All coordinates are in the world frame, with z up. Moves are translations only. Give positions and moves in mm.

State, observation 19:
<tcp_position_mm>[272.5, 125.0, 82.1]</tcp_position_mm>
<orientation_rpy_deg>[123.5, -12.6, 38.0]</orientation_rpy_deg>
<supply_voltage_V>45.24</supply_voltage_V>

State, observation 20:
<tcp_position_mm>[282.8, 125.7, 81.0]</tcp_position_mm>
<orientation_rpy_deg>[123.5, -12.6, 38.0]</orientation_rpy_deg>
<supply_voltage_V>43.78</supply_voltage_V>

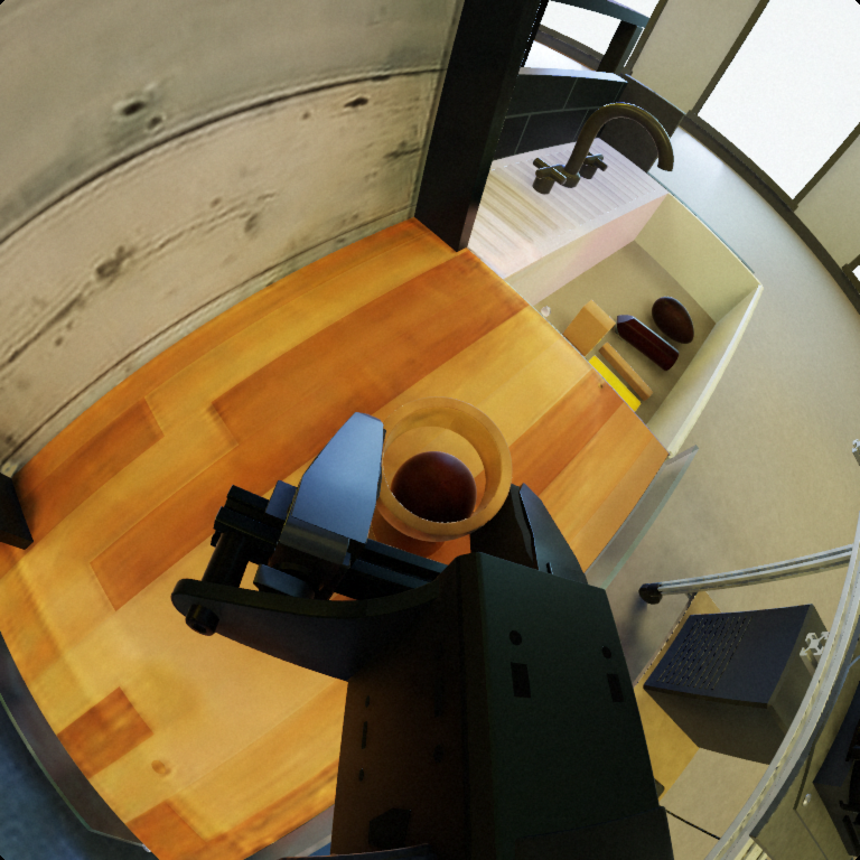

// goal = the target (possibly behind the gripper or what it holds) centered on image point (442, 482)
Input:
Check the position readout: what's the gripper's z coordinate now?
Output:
81.0
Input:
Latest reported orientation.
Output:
[123.5, -12.6, 38.0]
